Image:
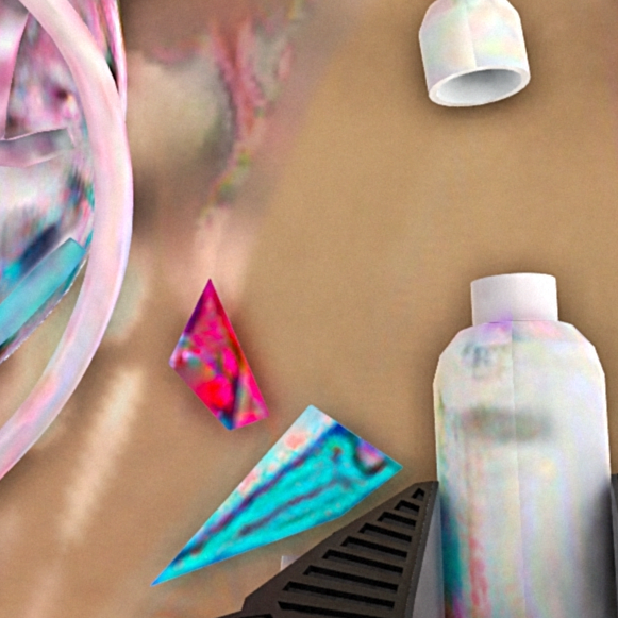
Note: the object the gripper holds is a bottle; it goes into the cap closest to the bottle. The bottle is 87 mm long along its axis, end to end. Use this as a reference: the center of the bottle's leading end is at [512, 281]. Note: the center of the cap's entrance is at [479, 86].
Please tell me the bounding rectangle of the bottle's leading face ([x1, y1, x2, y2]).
[471, 273, 555, 289]
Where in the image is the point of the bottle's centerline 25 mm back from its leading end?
[520, 417]
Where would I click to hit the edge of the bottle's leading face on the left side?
[470, 284]
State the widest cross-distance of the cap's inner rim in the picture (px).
87
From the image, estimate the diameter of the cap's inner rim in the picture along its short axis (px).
31
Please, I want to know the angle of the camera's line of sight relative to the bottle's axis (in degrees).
80.0
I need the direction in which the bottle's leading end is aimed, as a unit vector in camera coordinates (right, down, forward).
[-0.05, -0.99, 0.10]
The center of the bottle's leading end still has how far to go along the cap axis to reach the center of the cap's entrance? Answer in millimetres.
39.9 mm
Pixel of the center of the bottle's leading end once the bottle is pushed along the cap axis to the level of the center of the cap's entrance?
[476, 74]
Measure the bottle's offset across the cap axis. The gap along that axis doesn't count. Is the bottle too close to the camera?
Yes.
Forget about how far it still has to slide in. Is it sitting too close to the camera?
Yes
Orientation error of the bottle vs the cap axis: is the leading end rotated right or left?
right
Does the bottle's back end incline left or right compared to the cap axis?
left
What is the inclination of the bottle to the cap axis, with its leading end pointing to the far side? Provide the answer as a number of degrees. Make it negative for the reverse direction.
0.0
